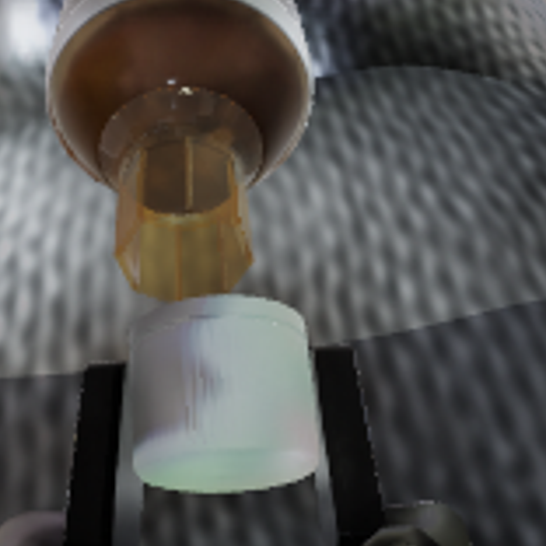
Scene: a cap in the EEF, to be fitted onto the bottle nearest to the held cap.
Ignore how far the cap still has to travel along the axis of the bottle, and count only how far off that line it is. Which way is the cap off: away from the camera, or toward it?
away
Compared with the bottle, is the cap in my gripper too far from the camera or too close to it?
It's too far from the camera.
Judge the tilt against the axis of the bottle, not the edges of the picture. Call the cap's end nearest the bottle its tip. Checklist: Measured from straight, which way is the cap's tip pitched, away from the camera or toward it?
The tip is pitched 18° toward the camera.
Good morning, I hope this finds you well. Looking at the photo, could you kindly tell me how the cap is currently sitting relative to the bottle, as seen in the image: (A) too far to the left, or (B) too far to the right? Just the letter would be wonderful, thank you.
B
